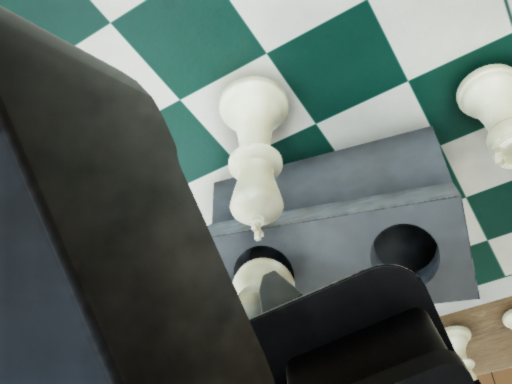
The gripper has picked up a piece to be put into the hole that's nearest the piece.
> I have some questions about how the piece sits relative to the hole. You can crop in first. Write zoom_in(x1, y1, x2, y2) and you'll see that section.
zoom_in(210, 220, 350, 360)
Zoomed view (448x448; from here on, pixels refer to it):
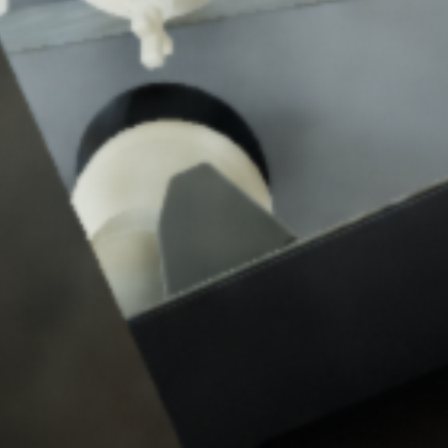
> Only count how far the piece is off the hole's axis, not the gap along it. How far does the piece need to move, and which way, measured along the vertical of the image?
1 mm toward the top
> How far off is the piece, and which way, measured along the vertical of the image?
1 mm toward the bottom
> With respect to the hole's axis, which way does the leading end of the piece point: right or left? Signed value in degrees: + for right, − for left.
-8
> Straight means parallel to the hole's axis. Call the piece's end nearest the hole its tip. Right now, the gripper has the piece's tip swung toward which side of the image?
Left
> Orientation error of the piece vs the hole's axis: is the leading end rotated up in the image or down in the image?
down
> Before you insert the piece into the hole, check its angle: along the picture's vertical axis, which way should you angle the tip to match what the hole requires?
Up
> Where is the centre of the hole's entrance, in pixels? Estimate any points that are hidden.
[170, 180]
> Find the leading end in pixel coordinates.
[173, 217]
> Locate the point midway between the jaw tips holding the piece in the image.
[133, 256]
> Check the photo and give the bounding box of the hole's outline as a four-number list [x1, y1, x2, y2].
[75, 83, 269, 277]
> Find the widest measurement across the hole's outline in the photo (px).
202 px
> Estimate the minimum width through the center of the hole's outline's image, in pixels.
186 px
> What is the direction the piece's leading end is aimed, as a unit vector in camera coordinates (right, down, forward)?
[0.12, -0.09, 0.99]
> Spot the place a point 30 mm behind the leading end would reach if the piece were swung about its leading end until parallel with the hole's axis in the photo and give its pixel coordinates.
[85, 322]
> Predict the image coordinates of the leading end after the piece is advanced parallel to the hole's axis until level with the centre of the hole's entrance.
[191, 195]
